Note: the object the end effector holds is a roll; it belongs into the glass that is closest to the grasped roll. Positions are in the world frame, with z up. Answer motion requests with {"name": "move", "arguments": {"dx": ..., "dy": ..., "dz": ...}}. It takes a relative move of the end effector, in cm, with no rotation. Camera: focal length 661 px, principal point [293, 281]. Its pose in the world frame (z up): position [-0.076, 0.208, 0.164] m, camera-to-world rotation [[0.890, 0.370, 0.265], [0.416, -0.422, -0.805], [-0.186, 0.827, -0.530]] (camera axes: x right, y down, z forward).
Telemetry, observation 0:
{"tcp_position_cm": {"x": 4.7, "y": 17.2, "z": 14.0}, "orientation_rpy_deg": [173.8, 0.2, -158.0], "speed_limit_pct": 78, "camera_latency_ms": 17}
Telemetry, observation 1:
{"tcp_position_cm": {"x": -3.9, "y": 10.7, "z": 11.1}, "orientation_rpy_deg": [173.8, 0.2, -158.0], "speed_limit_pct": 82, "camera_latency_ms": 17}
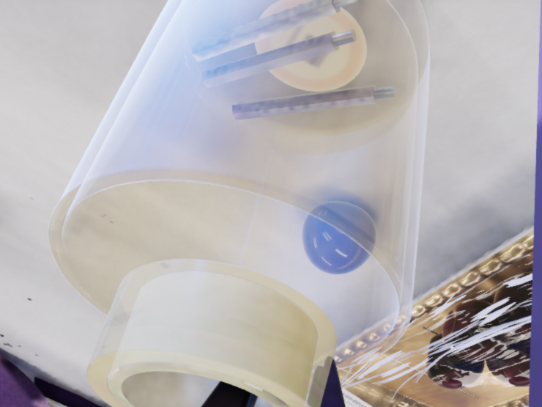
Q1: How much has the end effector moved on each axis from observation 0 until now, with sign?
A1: {"x": -8.6, "y": -6.5, "z": -2.9}
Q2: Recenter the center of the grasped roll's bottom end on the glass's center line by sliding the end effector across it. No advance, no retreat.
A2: {"name": "move", "arguments": {"dx": 0.2, "dy": -1.7, "dz": 0.0}}
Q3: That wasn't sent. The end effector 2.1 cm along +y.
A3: {"name": "move", "arguments": {"dx": 0.0, "dy": 2.1, "dz": 0.0}}
